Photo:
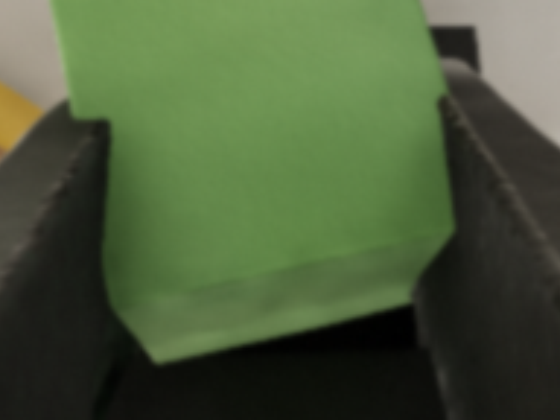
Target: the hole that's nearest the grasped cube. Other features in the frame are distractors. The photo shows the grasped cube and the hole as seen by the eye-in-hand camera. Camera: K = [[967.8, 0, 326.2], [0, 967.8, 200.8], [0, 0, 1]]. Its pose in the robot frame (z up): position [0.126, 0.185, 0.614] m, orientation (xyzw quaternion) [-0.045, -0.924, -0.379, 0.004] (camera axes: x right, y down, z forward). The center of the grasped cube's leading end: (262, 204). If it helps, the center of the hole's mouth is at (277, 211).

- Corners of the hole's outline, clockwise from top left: (132, 88), (413, 84), (437, 348), (122, 357)
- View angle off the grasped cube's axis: 17.4°
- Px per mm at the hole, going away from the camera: 7.2
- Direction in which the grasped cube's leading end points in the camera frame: [-0.04, 0.30, 0.95]
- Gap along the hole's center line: 1.9 mm
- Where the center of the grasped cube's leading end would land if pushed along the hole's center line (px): (263, 210)
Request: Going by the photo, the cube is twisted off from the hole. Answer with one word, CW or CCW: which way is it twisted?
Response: CCW
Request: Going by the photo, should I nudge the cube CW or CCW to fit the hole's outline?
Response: Nudge it 12.5° CW.
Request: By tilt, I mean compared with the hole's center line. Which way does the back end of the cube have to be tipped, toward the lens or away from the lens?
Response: Away from the lens
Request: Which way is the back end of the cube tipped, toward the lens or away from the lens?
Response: Toward the lens
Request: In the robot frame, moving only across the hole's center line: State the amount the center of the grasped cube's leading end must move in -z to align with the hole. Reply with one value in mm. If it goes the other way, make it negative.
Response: -0.2
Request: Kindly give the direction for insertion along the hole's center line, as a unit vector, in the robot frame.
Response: [0.11, 0.92, -0.38]
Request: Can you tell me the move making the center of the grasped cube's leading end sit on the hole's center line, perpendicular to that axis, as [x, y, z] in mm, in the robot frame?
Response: [-1.8, 0.3, 0.2]
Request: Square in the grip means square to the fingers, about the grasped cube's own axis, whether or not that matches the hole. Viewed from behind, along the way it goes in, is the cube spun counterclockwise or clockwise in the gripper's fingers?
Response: counterclockwise
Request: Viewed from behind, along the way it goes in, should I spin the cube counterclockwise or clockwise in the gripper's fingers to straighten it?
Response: clockwise
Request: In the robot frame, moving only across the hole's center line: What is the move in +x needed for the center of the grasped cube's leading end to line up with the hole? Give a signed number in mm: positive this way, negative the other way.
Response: -1.8
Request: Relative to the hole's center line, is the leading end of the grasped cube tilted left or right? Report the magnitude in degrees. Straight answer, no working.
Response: Right, 0.8°
